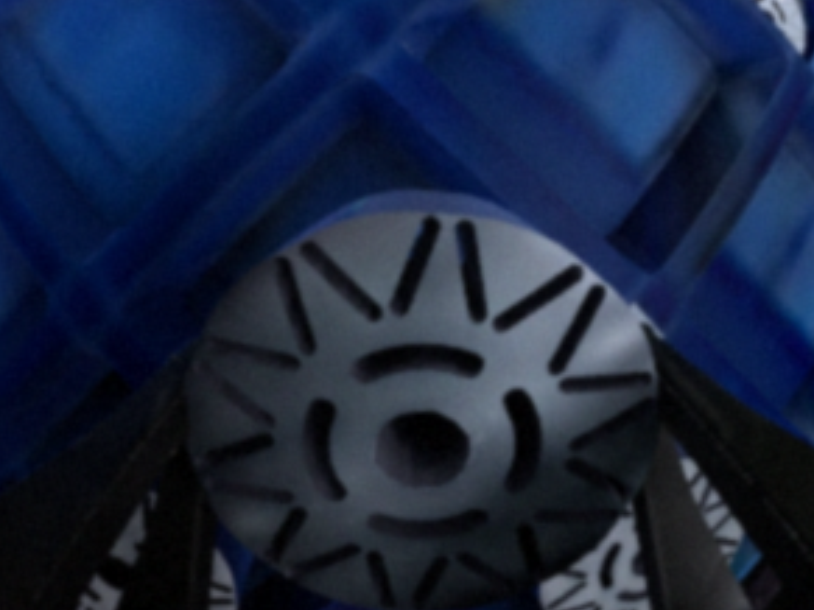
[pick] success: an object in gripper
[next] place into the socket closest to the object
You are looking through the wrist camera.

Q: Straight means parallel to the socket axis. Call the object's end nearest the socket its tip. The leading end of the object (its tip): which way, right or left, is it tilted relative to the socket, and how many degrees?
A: Right, 6°

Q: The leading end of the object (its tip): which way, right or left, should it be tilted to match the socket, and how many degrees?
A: Left, 6°

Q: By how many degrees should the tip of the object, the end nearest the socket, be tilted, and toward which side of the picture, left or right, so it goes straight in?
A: 6° to the left

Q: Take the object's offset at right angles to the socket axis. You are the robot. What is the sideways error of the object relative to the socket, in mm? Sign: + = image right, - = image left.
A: +10 mm

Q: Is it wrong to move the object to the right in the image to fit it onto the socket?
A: Yes

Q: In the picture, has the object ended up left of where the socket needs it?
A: No

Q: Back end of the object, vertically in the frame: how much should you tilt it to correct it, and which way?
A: 7°, up
